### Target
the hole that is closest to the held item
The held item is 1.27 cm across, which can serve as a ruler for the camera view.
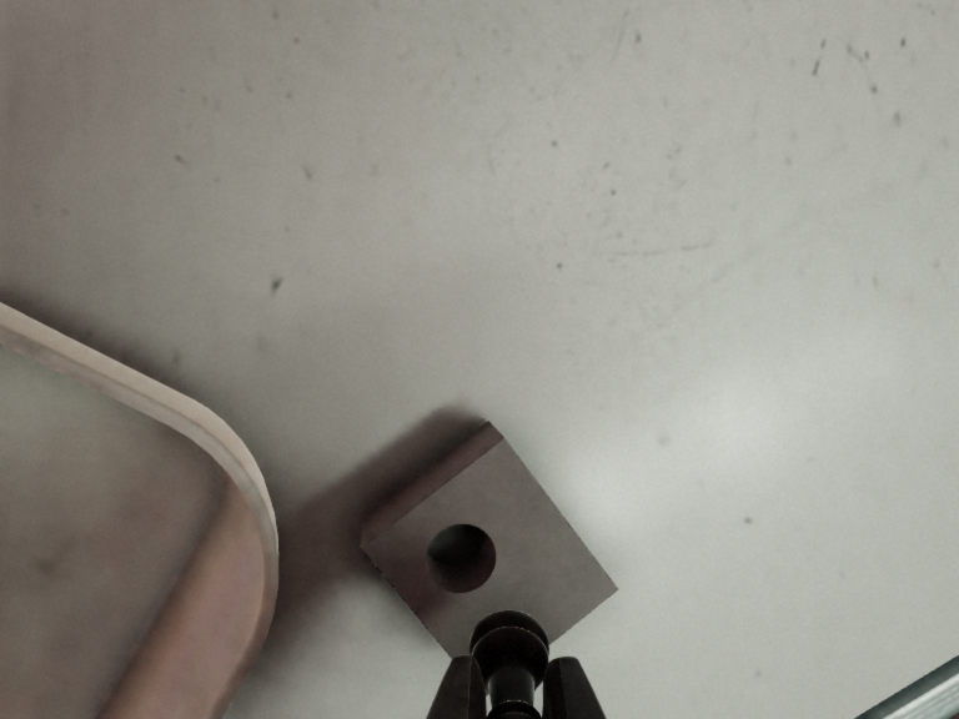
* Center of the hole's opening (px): (461, 558)
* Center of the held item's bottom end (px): (508, 642)
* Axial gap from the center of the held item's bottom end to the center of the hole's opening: 19.3 mm
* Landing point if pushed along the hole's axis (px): (490, 591)

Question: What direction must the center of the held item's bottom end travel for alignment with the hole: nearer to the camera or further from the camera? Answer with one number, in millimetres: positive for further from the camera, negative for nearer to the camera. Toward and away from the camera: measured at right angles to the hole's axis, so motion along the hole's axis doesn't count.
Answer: -8.1

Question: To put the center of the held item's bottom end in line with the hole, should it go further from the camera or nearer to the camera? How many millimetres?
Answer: 8.1 mm nearer

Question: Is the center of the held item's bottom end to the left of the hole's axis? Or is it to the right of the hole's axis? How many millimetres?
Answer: 3.2 mm right

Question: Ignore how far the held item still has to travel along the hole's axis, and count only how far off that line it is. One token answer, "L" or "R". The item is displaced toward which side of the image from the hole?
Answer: R

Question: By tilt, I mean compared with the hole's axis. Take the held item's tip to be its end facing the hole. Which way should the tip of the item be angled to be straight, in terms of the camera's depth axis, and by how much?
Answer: Away from the camera, 7.8°

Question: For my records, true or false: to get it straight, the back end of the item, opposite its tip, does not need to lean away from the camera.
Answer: True

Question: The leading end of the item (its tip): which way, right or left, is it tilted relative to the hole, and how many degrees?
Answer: Right, 10.9°

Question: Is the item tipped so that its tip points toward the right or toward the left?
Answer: Its tip points toward the right.
